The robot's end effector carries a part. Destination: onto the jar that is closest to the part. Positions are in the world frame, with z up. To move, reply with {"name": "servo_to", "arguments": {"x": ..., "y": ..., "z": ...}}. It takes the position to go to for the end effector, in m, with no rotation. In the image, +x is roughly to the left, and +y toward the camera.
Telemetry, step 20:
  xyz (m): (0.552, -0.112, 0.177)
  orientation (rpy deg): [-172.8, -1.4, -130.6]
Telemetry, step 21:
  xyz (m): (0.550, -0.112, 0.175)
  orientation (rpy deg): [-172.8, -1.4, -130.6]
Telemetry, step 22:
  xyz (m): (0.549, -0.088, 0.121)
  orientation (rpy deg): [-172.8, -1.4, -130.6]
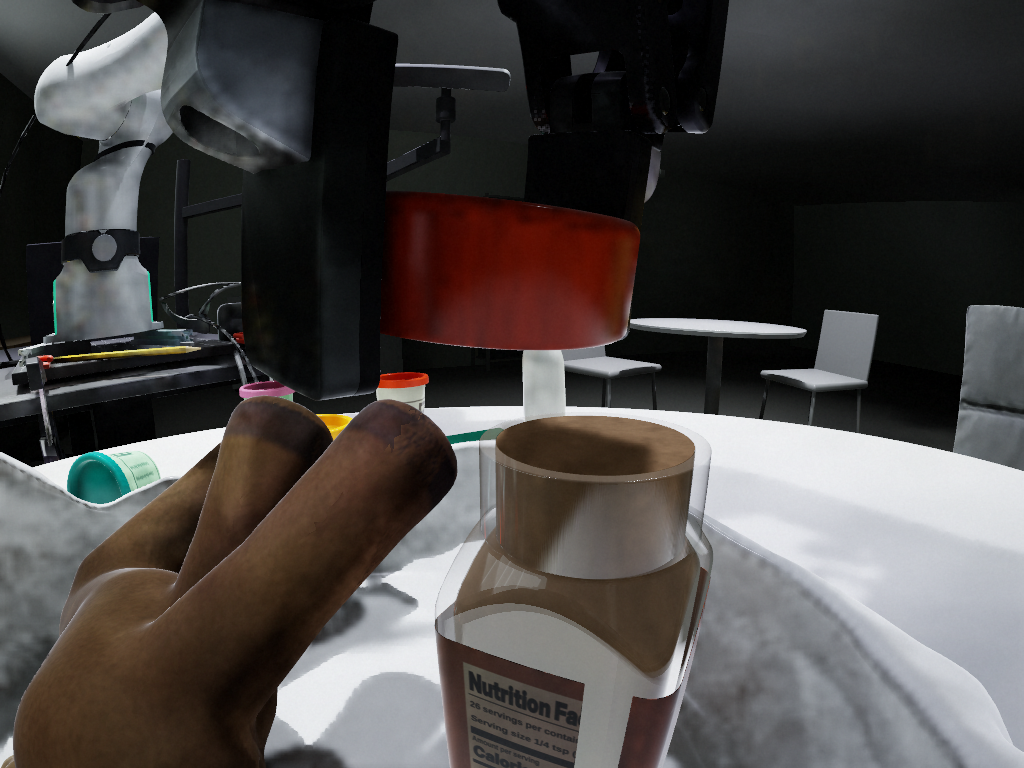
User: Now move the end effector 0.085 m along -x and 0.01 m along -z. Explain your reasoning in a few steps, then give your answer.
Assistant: Now at (0.549, -0.088, 0.121)
Move by (-0.085, 0.000, -0.010)
x: 0.549 - 0.085 = 0.464
y: -0.088 + 0.000 = -0.088
z: 0.121 - 0.010 = 0.111
Final answer: {"name": "servo_to", "arguments": {"x": 0.464, "y": -0.088, "z": 0.111}}
